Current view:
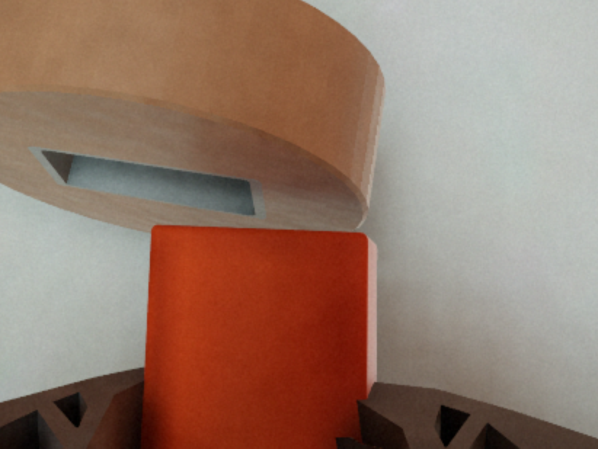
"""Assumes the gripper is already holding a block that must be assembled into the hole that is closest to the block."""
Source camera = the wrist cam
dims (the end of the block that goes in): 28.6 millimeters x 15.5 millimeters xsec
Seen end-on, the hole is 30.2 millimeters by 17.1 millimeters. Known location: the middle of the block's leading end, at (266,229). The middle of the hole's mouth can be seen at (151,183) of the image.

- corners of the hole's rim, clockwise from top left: (37,147), (249,180), (255,216), (68,186)
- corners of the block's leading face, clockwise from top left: (148,221), (367,224), (377,237), (182,234)
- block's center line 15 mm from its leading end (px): (262,342)
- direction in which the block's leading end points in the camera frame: [0.04, -0.98, 0.17]
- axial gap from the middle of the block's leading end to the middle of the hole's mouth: 5.9 mm
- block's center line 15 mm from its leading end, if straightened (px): (246,339)
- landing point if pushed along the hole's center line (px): (274,189)
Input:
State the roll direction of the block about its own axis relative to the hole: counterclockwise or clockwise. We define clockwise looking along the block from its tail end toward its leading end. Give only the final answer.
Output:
counterclockwise
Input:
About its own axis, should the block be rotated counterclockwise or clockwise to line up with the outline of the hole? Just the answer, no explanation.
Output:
clockwise
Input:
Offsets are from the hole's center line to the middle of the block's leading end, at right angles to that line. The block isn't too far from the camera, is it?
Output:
No, it isn't.
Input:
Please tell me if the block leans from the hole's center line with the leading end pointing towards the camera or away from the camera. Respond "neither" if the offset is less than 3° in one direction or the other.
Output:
towards
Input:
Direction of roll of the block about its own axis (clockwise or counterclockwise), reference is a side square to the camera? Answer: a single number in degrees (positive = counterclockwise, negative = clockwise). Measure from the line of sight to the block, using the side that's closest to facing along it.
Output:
12
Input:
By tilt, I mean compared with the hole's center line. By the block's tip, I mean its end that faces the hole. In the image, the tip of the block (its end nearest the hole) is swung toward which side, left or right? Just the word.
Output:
left
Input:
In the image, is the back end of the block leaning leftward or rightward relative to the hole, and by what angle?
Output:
Rightward, 9°
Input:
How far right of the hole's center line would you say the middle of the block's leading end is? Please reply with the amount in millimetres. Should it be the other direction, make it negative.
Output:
17.2
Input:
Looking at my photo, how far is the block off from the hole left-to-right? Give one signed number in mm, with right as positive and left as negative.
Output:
+17.2 mm
